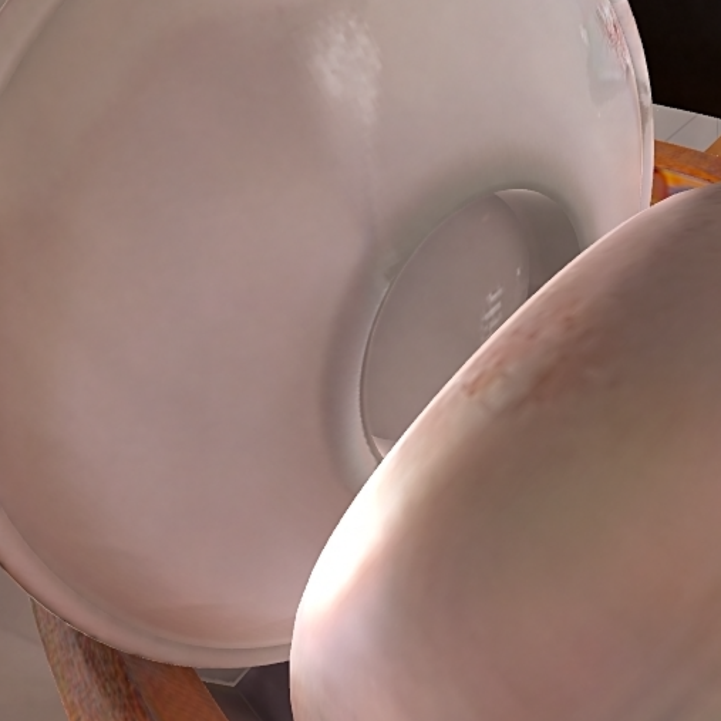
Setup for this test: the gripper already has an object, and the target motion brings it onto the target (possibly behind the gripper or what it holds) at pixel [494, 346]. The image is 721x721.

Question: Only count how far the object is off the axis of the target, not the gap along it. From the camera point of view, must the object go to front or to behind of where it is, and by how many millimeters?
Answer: To behind, 32 mm
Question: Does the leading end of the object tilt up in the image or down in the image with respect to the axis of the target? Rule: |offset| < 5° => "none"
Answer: Up
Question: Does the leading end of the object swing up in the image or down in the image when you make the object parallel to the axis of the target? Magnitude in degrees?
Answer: Down, 12.9°
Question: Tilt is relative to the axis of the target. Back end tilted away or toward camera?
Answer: away
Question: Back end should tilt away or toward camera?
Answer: toward
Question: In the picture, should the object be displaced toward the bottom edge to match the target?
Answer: No
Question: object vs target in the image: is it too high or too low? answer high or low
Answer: low
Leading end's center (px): x=508, y=423
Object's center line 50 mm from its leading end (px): x=639, y=540
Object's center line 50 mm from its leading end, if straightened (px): x=659, y=511
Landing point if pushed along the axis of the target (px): x=418, y=369
